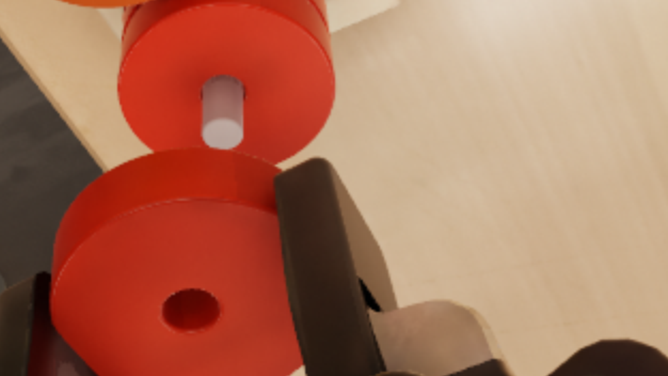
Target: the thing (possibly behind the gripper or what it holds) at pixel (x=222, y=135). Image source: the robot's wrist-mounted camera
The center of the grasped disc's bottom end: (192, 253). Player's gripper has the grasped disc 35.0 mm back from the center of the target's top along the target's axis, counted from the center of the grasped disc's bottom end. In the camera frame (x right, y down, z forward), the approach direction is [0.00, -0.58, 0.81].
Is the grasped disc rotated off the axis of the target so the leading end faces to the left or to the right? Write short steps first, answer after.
Leading end at (192, 253)
10 mm back along its center line: (195, 308)
If it were straight, that would be at (190, 310)
The difference has a component of 4.9 px to the right
At about 7.84 px/mm, that's 4.9 / 7.84 = 0.6 mm
Its back end leans asin(0.6 / 10) = 3° that way, so its leading end points to the left
So: left

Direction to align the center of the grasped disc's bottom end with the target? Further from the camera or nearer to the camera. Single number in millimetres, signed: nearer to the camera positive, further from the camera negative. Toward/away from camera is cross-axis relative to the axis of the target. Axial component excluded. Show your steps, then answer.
Leading end at (192, 253), target at (222, 135)
Gap along the axis ≈ 35.0 mm
Pushed straight on, it lands at (197, 92)
Its miss has a component of 42.1 px nearer to the camera
Scale that way ≈ 4.86 px/mm
Offset = 42.1 / 4.86 = 8.7 mm
So: -8.7
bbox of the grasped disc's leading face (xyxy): [54, 145, 328, 350]
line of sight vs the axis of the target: 40°
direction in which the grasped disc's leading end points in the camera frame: [-0.06, -0.54, 0.84]
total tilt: 5°
